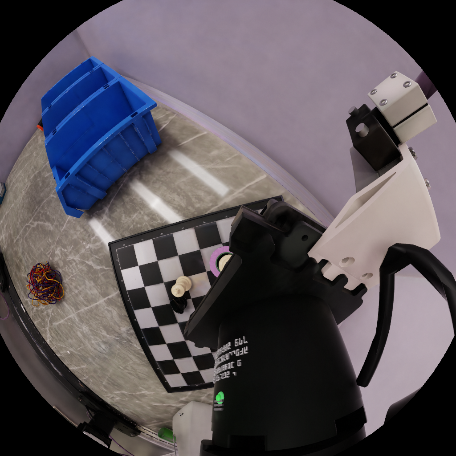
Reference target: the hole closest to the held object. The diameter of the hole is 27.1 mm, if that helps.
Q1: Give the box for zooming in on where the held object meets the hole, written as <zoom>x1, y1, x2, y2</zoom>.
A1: <zoom>170, 200, 270, 300</zoom>
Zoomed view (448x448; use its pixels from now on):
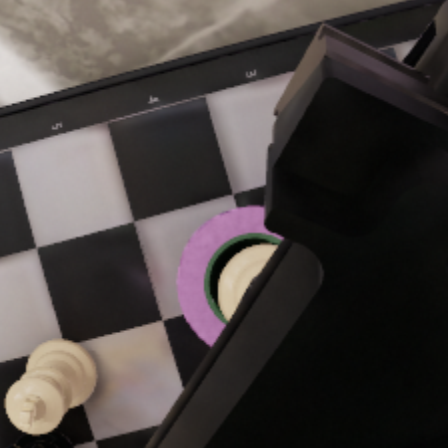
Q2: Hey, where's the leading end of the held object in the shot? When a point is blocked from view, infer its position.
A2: (263, 290)
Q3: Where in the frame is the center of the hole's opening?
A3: (255, 283)
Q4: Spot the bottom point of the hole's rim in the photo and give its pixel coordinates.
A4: (255, 328)
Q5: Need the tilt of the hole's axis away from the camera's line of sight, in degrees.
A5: 7 degrees
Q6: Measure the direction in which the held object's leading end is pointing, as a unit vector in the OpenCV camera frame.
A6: [-0.21, 0.06, 0.98]
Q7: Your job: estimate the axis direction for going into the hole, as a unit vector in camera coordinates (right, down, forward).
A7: [-0.09, 0.13, 0.99]
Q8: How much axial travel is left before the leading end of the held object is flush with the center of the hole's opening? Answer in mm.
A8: Unclear when looking along the axis: probably 13 to 37 mm. A side view would help.
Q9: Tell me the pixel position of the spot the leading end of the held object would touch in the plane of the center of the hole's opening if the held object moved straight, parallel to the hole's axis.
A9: (256, 284)
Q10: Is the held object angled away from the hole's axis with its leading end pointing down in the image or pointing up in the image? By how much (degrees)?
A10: Unclear from this view: somewhere between 34 degrees up and 13 degrees down. A closer look or another angle would help.
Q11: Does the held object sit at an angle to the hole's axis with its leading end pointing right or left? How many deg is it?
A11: Can't tell exactly from this view: somewhere between 34 degrees left and 14 degrees right. I'd look again from closer, or from another side.
